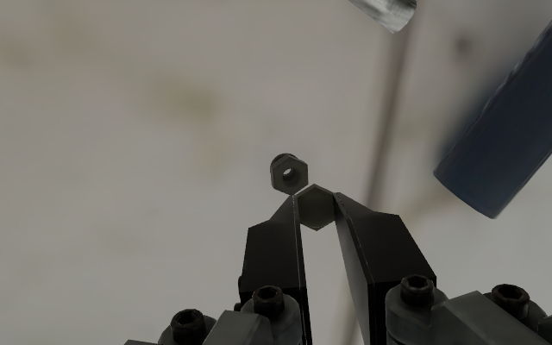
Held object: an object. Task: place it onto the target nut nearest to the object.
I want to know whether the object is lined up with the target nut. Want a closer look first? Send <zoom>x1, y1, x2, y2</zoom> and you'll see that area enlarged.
<zoom>240, 140, 360, 260</zoom>
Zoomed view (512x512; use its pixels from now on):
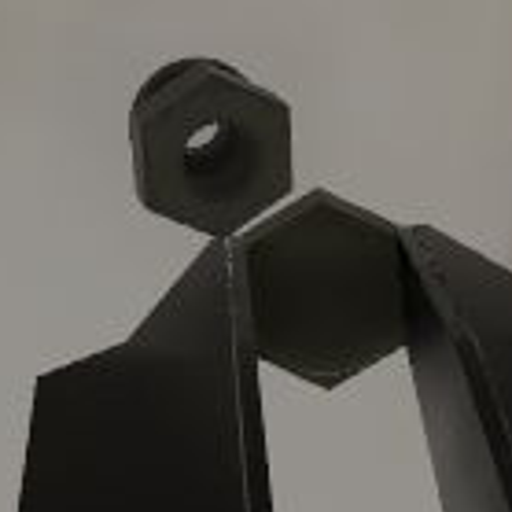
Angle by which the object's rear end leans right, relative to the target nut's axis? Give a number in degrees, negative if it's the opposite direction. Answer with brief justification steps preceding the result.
Leading end at [320, 277]
10 mm back along its center line: [332, 329]
If it were straight, that would be at [363, 326]
The difference has a component of 29.9 px left
At about 13.65 px/mm, that's 29.9 / 13.65 = 2.2 mm
Its rear end leans asin(2.2 / 10) = 13° that way, so its leading end points right
Answer: -13
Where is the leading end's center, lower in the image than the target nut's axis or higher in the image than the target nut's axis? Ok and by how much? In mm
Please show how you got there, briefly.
Leading end at [320, 277], target nut at [220, 160]
Gap along the axis ≈ 30.5 mm
Pushed straight on, it lands at [220, 162]
Its miss has a component of 2.5 px down in the image
Scale that way ≈ 10.53 px/mm
Offset = 2.5 / 10.53 = 0.2 mm
Answer: lower, 0.2 mm
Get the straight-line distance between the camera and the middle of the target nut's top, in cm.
16.7 cm
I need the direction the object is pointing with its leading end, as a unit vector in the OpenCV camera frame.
[0.00, -0.30, 0.96]
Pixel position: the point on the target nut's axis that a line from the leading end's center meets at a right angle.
[321, 274]
